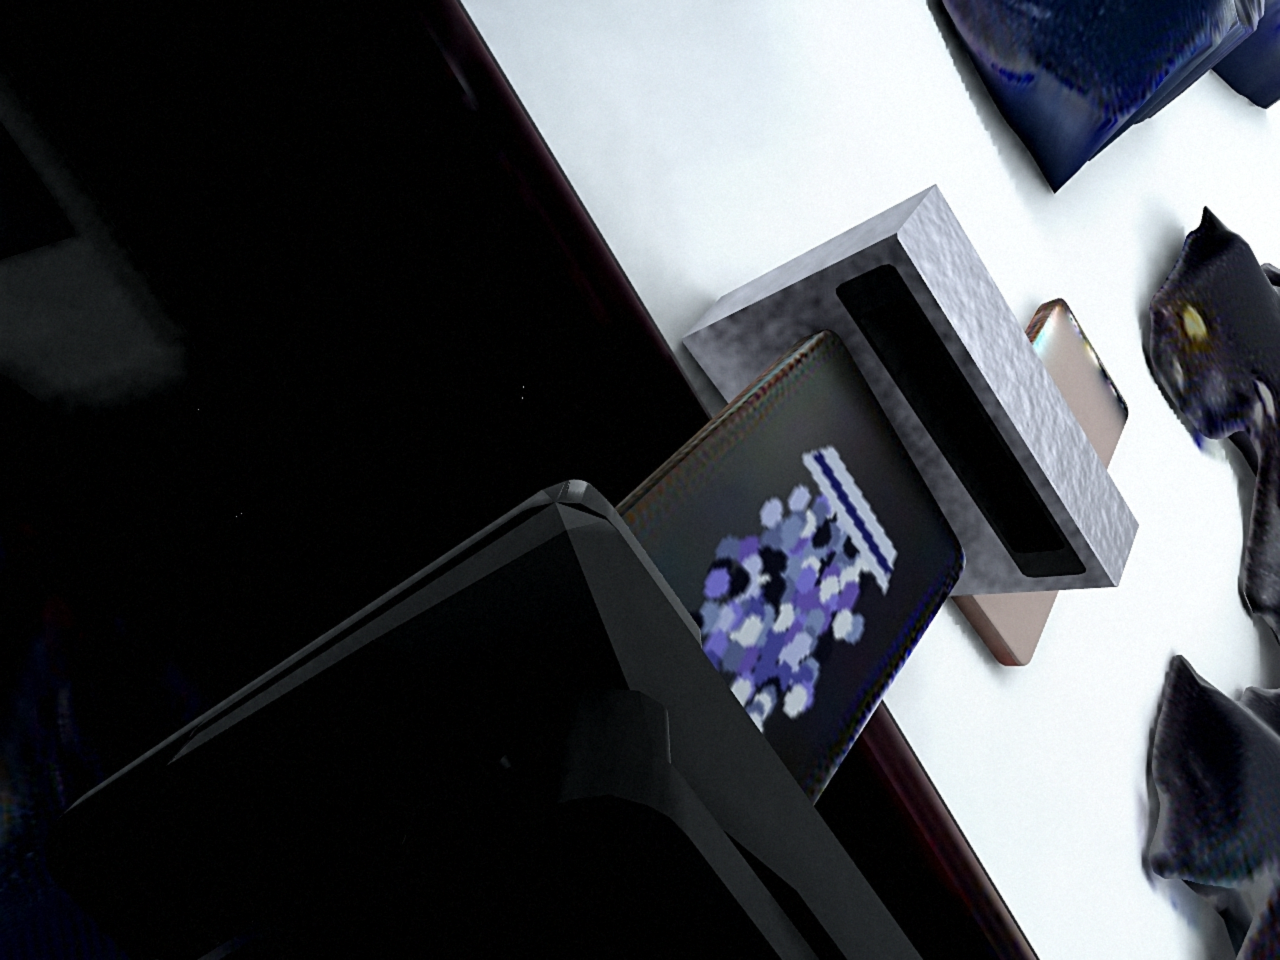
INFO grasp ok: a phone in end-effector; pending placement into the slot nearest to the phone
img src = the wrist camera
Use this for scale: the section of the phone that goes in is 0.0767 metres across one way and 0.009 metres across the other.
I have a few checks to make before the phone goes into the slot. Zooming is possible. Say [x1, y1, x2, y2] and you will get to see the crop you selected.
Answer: [580, 90, 1280, 790]
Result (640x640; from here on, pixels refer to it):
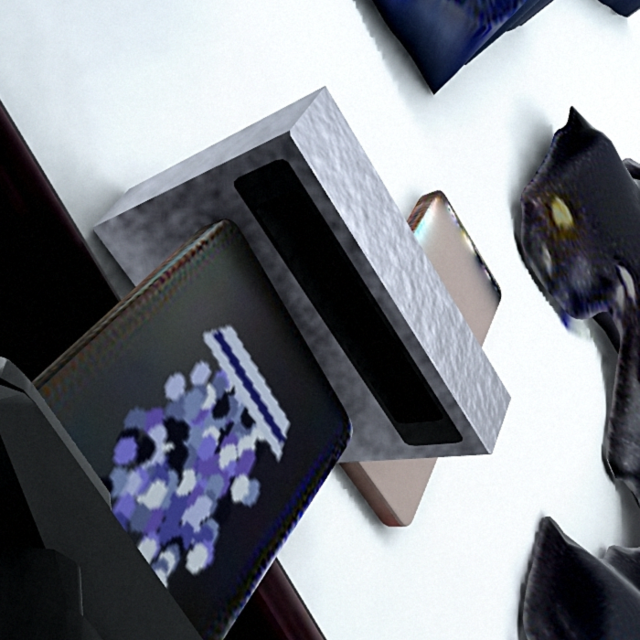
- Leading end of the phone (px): (285, 327)
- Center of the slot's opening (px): (352, 316)
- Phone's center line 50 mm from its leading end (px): (197, 433)
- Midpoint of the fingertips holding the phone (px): (62, 594)
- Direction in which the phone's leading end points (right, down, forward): [0.62, -0.56, 0.56]
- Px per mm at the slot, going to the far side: 2.7
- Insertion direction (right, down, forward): [0.55, -0.65, 0.53]
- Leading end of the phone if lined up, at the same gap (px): (343, 331)
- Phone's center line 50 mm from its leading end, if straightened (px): (208, 449)

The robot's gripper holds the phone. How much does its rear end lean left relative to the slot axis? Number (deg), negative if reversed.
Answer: +5

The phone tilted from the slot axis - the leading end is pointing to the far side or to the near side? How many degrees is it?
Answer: Far side, 4 degrees

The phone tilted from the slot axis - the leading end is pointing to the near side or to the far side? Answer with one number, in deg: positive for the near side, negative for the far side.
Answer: -4

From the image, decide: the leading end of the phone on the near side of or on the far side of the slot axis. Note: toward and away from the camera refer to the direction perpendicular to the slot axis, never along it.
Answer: Far side
